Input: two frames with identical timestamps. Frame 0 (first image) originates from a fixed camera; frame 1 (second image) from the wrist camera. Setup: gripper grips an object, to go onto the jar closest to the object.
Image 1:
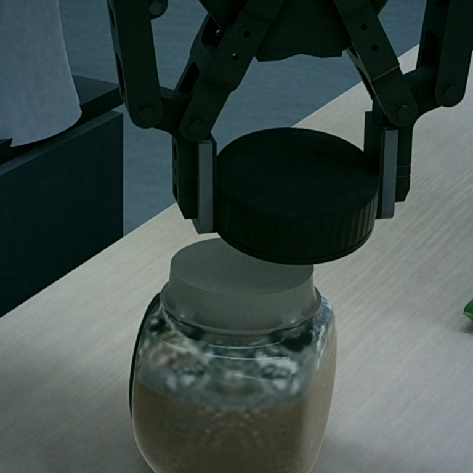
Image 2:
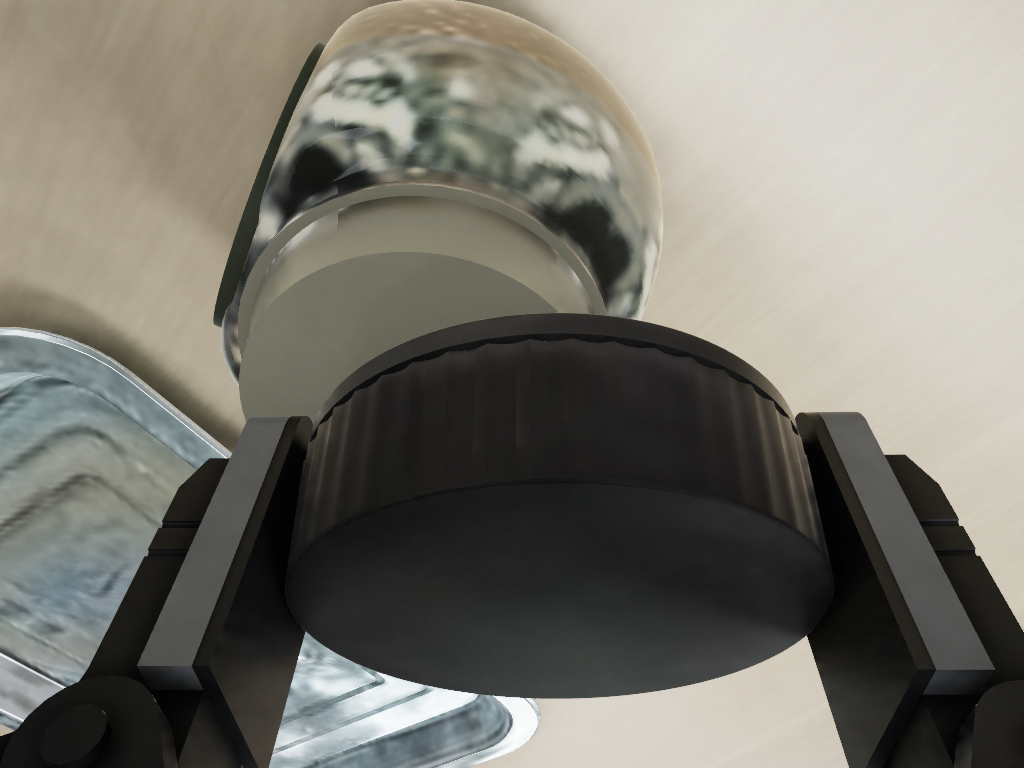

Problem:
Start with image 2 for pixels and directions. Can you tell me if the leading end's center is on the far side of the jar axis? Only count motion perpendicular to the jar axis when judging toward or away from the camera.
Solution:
no
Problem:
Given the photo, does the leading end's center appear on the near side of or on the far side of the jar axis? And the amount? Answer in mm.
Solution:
near side, 4.9 mm
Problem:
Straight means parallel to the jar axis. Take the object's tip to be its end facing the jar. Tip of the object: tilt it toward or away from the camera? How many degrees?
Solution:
Away, 14°
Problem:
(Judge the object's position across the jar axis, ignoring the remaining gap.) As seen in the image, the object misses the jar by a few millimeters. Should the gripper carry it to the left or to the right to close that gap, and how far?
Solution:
To the left, 19.2 mm
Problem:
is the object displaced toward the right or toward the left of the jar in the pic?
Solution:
toward the right
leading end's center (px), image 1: (291, 214)
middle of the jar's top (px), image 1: (242, 264)
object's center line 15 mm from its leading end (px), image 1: (294, 182)
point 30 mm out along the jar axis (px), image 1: (244, 191)
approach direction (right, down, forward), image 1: [-0.03, 0.92, 0.39]
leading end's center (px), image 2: (551, 476)
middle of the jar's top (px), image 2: (420, 410)
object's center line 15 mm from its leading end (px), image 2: (553, 582)
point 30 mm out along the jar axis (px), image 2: (397, 565)
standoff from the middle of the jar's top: 18.3 mm
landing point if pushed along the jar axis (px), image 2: (545, 391)
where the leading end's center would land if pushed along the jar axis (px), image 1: (289, 258)
